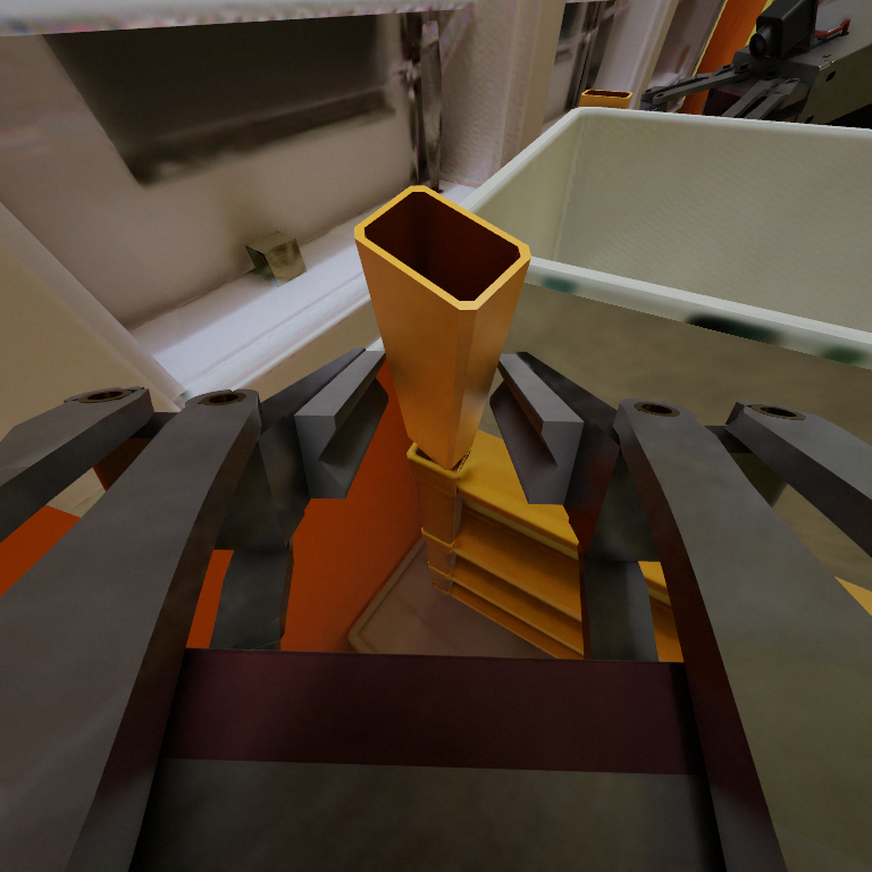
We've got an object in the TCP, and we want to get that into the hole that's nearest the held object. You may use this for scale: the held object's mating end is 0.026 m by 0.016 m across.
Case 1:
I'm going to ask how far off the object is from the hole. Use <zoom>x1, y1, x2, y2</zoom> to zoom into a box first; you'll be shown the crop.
<zoom>270, 290, 520, 540</zoom>
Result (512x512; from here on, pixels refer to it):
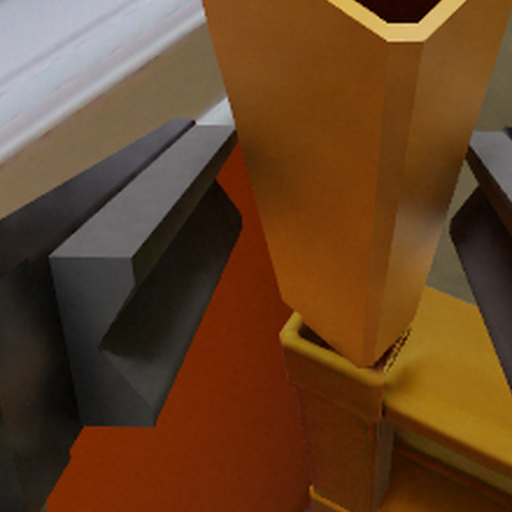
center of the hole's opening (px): [345, 331]
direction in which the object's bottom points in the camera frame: [0.01, 0.35, 0.94]
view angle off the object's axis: 18 deg
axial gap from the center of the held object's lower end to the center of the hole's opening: 4.0 mm
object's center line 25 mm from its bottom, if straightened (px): [346, 277]
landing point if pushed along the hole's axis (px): [347, 332]

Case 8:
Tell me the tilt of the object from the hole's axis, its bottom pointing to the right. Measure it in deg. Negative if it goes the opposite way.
0

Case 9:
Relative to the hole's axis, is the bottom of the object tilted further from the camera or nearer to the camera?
further

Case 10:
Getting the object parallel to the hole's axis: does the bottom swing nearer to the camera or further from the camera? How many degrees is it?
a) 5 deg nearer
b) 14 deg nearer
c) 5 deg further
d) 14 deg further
b

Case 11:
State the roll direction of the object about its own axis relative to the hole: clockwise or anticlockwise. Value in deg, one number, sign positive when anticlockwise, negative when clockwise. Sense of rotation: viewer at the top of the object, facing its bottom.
-13
